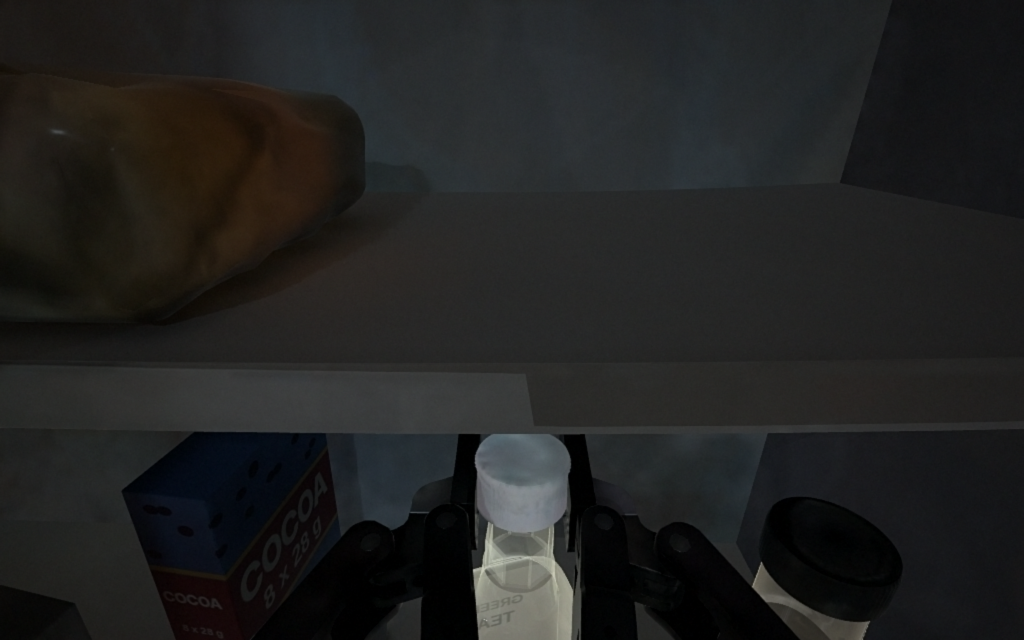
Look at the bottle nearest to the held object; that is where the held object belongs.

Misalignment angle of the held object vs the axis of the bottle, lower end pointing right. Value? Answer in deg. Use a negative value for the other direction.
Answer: +1

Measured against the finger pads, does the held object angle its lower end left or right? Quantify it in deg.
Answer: 0°

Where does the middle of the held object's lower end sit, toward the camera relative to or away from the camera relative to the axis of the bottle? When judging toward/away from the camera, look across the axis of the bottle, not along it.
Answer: Toward

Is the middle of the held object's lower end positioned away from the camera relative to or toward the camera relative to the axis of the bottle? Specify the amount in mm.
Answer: Toward, 4 mm
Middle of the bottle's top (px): x=520, y=531
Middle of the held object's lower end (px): x=521, y=496
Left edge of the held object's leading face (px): x=475, y=493
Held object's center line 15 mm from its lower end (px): x=522, y=458
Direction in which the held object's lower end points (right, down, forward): [-0.02, 0.93, 0.36]
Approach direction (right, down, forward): [-0.04, 0.92, 0.38]

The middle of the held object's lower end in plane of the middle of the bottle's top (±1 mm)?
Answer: No
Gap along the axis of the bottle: 19 mm
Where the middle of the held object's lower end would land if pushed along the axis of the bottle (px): x=518, y=541
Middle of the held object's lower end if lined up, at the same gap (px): x=522, y=487
